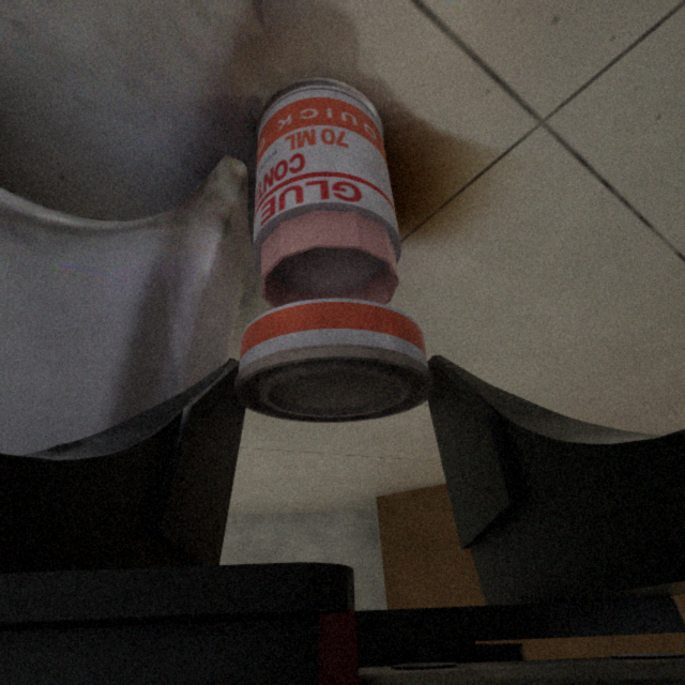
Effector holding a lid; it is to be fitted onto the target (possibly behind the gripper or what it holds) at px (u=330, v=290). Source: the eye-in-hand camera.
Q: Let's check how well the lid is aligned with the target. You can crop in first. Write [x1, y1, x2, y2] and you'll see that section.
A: [150, 170, 480, 500]
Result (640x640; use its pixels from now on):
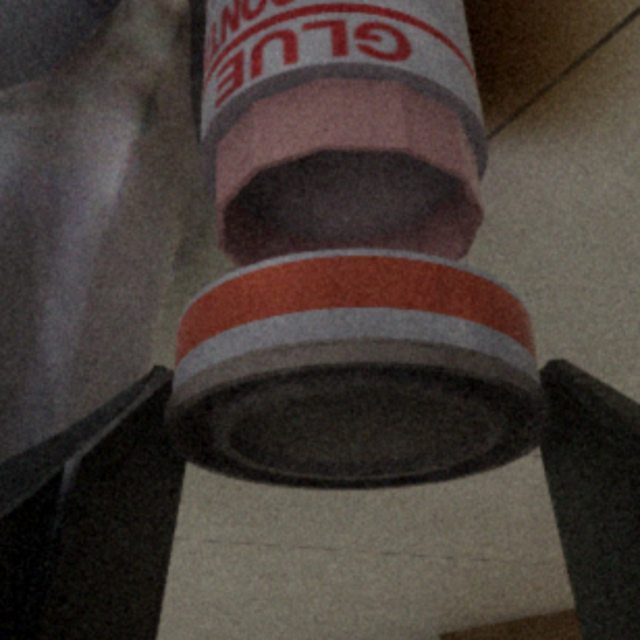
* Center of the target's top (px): [350, 233]
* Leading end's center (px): [357, 342]
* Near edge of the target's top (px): [344, 143]
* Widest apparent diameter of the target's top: 267 px
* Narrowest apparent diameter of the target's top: 152 px
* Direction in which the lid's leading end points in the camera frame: [-0.04, -0.90, 0.44]
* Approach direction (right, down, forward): [-0.07, -0.89, 0.45]
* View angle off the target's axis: 56°
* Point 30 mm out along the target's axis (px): [357, 351]
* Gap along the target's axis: 33.5 mm
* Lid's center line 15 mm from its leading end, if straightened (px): [361, 414]
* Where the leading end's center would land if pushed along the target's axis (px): [348, 203]
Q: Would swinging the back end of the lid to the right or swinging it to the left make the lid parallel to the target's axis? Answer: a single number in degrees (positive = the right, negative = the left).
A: 2
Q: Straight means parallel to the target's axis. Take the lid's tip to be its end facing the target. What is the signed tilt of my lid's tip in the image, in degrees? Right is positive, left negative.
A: 2°
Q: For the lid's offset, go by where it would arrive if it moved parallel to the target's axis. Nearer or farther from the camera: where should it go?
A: farther
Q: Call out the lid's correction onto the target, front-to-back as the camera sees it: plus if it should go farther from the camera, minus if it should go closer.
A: +11.5 mm
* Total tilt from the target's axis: 2°
